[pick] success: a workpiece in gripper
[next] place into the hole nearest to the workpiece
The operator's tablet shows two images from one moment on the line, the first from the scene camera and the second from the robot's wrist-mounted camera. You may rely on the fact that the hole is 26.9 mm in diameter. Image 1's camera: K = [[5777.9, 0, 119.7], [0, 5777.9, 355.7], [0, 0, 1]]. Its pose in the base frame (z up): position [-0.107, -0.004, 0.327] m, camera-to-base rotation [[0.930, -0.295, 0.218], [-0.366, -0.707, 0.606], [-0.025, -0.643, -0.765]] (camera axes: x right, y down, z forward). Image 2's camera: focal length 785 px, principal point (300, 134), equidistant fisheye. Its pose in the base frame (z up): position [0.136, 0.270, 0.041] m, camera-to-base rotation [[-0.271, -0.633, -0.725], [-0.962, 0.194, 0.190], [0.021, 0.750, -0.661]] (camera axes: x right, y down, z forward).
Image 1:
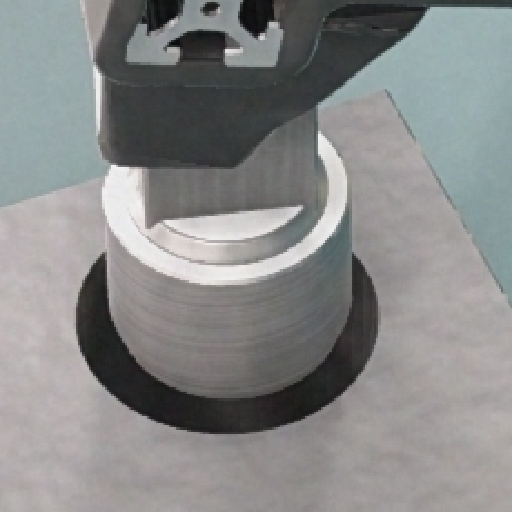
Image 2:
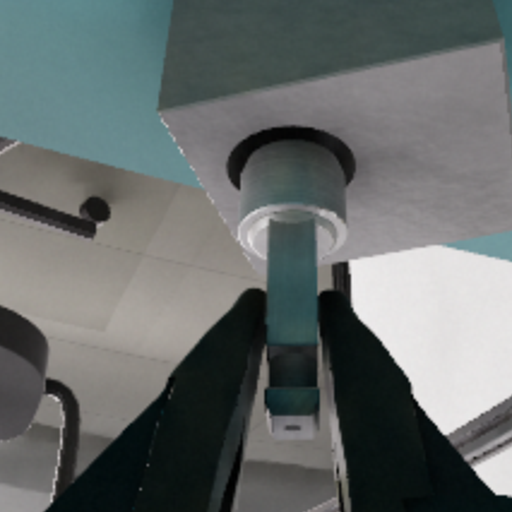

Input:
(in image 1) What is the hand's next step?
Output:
It's lined up and straight, so push it straight in.
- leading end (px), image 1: (231, 316)
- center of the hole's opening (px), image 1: (227, 316)
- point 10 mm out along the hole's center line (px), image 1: (225, 242)
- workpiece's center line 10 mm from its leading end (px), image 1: (228, 241)
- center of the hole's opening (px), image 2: (291, 169)
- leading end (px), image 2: (292, 169)
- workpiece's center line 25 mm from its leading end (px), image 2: (292, 272)
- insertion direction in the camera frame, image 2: [-0.02, -0.75, 0.66]
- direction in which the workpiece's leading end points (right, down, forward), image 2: [-0.01, -0.76, 0.65]
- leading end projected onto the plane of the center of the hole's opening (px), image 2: (292, 168)
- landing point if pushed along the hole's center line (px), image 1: (231, 318)
